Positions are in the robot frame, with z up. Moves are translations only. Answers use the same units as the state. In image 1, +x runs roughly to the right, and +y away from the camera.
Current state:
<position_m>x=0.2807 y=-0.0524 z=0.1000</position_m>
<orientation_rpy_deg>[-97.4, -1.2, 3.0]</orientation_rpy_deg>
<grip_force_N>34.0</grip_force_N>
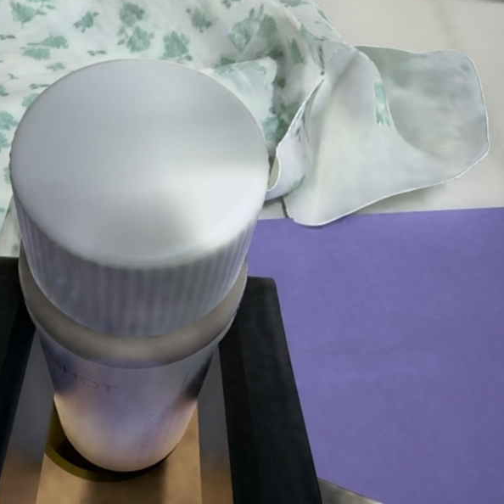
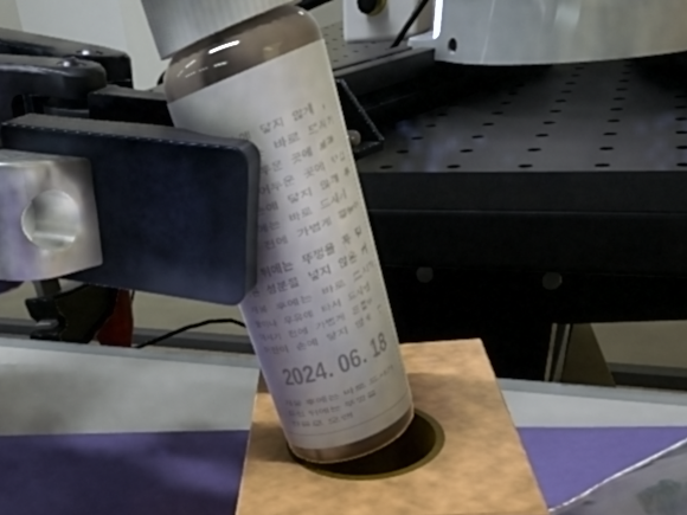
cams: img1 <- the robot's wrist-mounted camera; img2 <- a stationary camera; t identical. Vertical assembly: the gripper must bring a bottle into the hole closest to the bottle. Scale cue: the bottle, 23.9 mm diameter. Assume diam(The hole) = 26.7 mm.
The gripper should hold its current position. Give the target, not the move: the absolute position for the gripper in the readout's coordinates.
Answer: x=0.2807 y=-0.0524 z=0.1000

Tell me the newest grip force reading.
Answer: 34.0 N

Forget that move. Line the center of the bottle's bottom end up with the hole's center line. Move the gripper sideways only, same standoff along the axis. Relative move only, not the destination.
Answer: x=-0.0030 y=0.0014 z=0.0000
